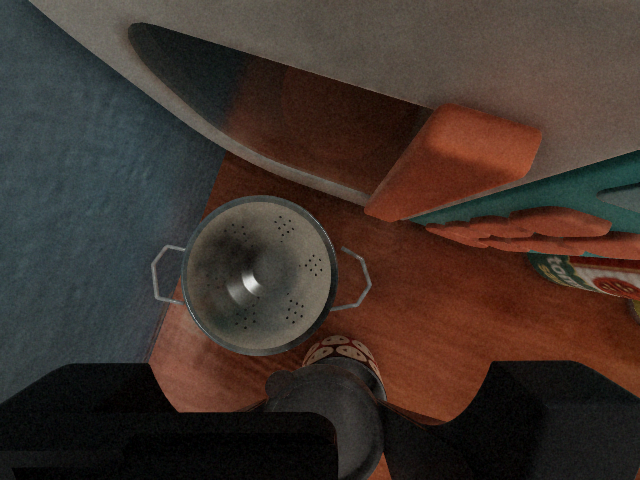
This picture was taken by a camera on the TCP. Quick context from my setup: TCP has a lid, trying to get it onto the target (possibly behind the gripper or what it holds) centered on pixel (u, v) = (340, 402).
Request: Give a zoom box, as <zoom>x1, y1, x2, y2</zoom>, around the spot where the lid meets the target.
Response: <zoom>180, 230, 430, 480</zoom>
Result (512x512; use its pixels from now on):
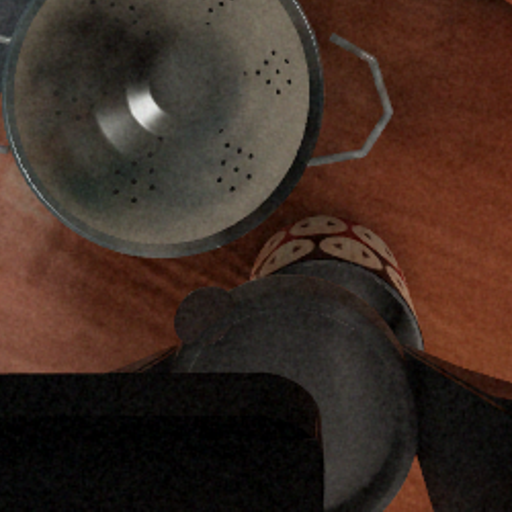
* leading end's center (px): (289, 391)
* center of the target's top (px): (327, 354)
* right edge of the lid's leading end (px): (410, 398)
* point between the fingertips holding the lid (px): (286, 358)
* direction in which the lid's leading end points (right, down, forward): [0.02, -0.02, 1.00]
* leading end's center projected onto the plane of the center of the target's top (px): (295, 332)
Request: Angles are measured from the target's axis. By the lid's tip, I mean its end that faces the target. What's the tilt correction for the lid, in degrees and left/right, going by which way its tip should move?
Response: 4° right
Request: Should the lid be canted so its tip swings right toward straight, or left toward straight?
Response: Right
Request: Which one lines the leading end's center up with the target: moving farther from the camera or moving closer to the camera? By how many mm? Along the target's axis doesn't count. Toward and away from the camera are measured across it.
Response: 6.0 mm farther
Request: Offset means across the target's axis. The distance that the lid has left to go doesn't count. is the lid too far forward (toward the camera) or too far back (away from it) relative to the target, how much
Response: too far forward, 6.0 mm
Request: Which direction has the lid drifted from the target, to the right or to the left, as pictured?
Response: It has drifted to the left.
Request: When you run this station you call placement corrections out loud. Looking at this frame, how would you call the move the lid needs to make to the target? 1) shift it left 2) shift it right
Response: 2
